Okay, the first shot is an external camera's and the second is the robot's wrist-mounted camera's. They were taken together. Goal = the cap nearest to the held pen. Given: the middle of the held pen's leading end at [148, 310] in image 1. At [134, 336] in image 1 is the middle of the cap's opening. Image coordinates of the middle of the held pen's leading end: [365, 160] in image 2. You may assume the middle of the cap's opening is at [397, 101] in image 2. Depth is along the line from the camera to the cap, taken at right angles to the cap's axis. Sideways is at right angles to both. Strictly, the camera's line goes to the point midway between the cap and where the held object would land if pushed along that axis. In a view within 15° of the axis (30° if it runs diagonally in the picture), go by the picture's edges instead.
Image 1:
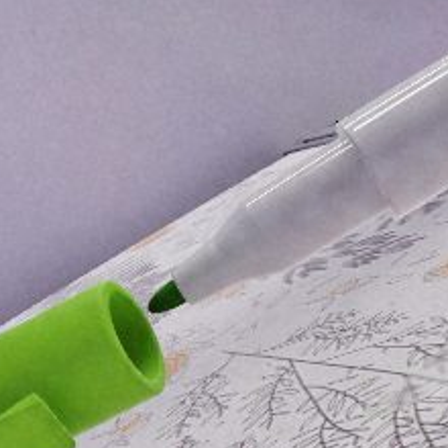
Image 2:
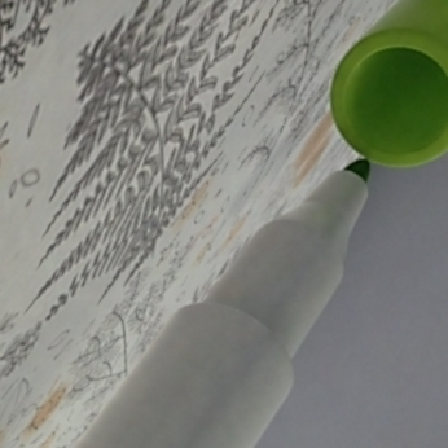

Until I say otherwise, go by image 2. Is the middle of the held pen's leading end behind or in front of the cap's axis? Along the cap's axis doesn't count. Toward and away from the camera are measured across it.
behind
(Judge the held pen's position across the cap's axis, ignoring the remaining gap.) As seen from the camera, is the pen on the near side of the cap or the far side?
far
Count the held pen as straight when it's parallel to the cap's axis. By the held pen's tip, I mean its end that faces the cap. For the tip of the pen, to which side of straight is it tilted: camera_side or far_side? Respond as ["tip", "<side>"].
["tip", "camera_side"]
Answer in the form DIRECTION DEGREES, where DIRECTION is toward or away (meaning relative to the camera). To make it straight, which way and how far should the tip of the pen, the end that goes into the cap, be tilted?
away 9
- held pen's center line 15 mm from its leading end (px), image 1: [286, 222]
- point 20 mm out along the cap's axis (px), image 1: [340, 234]
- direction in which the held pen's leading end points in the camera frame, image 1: [-0.83, 0.51, 0.23]
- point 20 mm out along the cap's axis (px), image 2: [283, 220]
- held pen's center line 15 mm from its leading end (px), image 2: [282, 279]
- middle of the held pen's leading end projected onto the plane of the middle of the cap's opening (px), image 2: [369, 157]
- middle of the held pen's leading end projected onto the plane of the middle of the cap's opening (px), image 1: [142, 313]
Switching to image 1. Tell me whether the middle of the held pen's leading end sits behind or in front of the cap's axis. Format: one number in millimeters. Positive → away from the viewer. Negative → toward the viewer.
5
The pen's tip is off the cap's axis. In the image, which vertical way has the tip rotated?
Down
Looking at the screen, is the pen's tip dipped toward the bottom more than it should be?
Yes
